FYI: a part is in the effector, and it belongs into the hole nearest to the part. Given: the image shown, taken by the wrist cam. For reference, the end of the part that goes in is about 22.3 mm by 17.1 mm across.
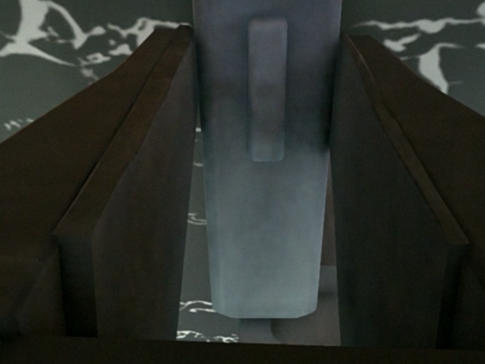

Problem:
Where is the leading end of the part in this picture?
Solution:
(262, 295)
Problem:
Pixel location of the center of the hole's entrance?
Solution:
(325, 304)
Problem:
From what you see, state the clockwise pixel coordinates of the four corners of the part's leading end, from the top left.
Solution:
(217, 272), (305, 271), (312, 321), (217, 321)
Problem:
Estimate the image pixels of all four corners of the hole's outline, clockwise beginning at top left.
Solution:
(270, 264), (376, 267), (384, 347), (270, 342)
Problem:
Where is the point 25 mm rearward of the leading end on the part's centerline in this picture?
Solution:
(263, 204)
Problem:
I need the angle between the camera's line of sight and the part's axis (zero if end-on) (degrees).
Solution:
46.1°
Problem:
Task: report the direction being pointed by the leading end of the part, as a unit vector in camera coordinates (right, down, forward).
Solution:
[0.06, 0.84, 0.54]
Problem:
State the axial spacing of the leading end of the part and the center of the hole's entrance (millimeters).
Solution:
3 mm
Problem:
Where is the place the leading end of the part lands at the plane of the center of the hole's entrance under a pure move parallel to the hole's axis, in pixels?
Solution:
(262, 301)
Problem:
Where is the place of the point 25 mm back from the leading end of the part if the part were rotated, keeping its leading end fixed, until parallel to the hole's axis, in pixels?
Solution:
(265, 239)
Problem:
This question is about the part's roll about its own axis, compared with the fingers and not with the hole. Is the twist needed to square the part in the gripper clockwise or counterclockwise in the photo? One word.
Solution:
clockwise
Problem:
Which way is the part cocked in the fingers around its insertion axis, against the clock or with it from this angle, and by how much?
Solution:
Against the clock, 2.4°
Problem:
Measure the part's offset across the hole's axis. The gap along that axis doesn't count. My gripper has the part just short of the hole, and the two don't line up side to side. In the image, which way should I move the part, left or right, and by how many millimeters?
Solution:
Right, 14 mm
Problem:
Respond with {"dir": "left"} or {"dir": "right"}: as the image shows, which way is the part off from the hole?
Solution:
{"dir": "left"}
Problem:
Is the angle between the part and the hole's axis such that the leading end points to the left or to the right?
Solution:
Right
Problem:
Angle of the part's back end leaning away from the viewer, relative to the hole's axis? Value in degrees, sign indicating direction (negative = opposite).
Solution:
21.0
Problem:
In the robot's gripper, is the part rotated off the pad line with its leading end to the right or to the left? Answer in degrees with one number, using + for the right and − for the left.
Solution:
0.7
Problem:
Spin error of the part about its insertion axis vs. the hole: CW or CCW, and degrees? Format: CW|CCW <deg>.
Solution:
CCW 2.7
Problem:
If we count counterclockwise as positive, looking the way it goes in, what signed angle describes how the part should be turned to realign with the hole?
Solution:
-2.7°
